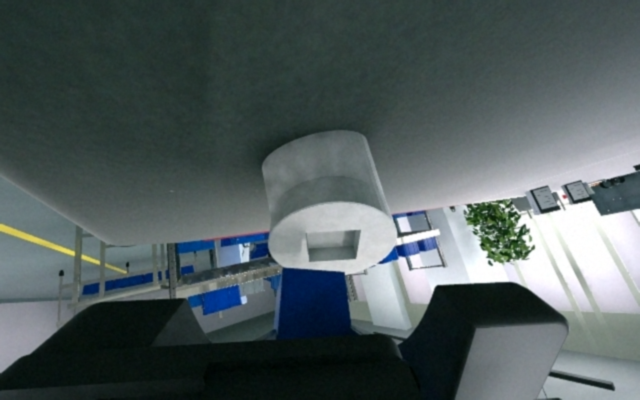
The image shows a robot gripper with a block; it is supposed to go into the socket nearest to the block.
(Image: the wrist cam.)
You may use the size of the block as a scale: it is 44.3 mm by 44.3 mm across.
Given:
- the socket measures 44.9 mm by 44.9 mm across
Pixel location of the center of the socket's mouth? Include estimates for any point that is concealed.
(332, 247)

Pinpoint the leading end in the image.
(308, 283)

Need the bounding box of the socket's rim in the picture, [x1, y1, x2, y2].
[305, 229, 361, 262]

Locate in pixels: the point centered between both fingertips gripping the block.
(311, 333)

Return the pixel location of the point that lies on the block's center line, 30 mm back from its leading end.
(309, 326)

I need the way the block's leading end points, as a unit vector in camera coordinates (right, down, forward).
[-0.04, -0.71, 0.70]

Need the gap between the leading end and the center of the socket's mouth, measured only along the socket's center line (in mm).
32.9 mm

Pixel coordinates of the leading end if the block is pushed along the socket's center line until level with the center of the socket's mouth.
(307, 246)

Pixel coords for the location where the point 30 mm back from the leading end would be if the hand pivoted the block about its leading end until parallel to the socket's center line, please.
(309, 326)

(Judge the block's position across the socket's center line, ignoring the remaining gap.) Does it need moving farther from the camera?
Yes.

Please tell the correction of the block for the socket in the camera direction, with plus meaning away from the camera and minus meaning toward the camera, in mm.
+3.1 mm

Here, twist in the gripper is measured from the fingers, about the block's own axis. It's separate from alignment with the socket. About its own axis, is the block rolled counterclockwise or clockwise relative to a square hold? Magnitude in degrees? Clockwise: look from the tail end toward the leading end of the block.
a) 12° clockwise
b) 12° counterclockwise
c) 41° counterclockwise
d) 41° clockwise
a

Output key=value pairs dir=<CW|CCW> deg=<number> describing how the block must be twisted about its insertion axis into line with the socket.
dir=CCW deg=14

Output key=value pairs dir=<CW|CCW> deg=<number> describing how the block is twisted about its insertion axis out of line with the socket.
dir=CW deg=14

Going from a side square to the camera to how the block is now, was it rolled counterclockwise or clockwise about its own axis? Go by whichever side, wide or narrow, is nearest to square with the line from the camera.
Clockwise

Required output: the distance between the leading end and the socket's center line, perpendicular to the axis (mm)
21.9 mm
